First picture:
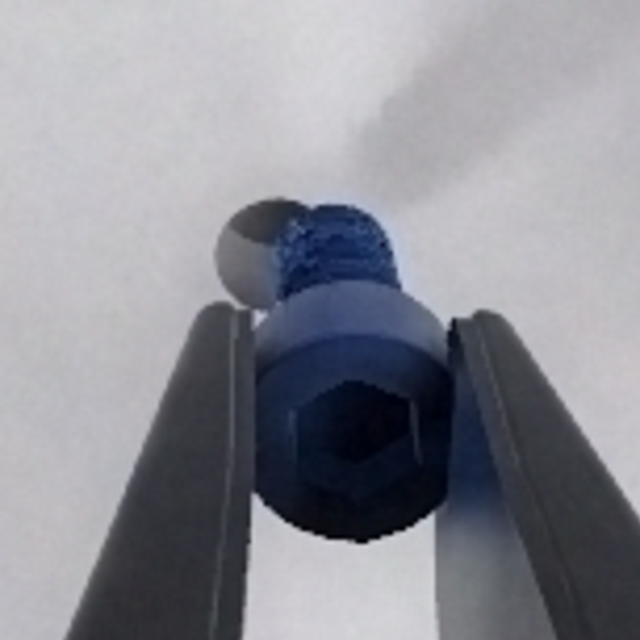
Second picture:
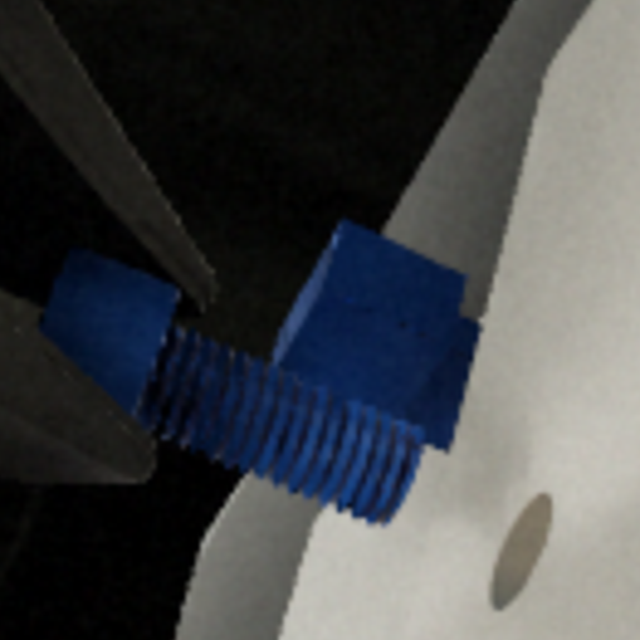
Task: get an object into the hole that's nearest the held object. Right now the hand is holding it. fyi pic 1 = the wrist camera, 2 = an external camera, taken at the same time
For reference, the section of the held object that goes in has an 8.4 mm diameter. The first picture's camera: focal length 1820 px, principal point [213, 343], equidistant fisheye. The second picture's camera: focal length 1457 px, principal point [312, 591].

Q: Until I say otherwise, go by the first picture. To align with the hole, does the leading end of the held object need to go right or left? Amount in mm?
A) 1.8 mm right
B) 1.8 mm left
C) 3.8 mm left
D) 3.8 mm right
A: C

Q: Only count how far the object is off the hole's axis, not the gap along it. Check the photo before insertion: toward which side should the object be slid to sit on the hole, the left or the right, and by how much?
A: The left, 3.8 mm

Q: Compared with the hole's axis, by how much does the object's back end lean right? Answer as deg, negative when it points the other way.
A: -1

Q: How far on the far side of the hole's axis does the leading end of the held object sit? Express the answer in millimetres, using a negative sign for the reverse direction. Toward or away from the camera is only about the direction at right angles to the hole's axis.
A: -3.2

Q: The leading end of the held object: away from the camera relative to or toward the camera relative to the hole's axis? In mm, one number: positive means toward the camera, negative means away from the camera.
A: 3.2
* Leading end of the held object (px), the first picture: [331, 257]
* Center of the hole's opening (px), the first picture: [277, 257]
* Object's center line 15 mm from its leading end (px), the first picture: [341, 345]
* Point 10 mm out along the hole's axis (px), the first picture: [281, 311]
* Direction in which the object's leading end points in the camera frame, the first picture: [0.02, -0.40, 0.92]
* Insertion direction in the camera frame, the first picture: [0.00, -0.42, 0.91]
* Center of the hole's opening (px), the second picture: [518, 550]
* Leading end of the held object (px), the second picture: [401, 478]
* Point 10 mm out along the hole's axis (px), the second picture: [395, 497]
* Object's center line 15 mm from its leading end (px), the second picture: [212, 402]
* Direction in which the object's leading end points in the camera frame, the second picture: [0.92, 0.35, 0.19]
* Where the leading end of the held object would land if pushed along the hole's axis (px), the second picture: [508, 525]
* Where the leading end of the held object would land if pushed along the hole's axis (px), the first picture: [325, 211]

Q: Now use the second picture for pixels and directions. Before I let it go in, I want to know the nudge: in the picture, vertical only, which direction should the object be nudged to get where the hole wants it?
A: Down

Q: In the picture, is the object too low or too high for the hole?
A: It's too high in the picture.
